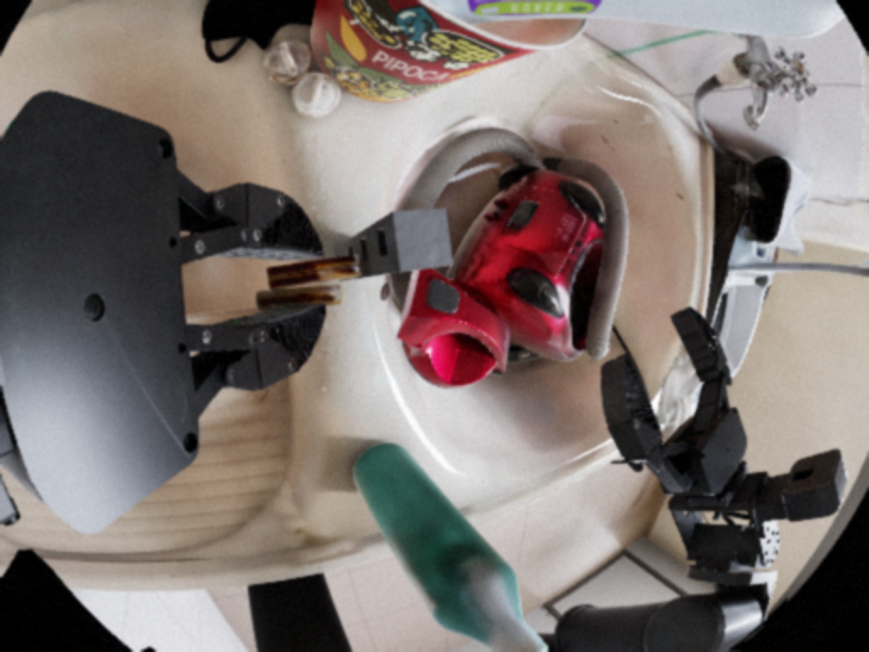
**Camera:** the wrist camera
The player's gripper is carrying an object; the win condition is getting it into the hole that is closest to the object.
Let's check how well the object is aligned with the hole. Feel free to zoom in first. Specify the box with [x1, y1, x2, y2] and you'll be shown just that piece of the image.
[220, 210, 390, 380]
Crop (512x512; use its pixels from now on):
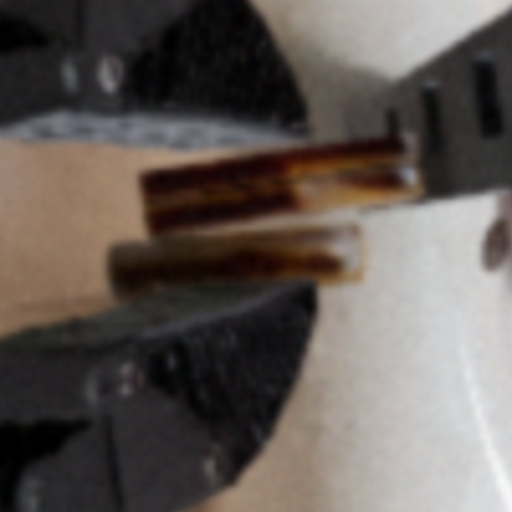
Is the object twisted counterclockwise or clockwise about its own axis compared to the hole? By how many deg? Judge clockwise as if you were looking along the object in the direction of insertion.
Can't tell exactly from this view: somewhere between 20° clockwise and 19° counterclockwise. I'd look again from closer, or from another side.
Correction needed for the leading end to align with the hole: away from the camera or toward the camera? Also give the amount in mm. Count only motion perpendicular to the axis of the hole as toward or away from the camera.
Can't tell exactly from this view: probably between 20 mm toward and 4 mm toward. A closer look or another angle would help.
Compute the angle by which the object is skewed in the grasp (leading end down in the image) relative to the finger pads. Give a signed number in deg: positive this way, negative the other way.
-4
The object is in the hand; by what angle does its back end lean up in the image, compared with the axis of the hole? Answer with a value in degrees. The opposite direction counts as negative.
1
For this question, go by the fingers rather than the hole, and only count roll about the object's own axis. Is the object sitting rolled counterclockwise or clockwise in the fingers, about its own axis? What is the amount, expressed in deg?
Unclear from this view: probably between 10° clockwise and 29° counterclockwise. I'd look again from closer, or from another side.
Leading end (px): (416, 166)
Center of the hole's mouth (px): (432, 118)
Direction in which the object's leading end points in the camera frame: [0.90, -0.17, 0.41]
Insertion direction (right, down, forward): [0.89, -0.18, 0.41]
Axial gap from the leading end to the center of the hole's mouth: 2 mm
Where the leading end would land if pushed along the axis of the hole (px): (428, 164)
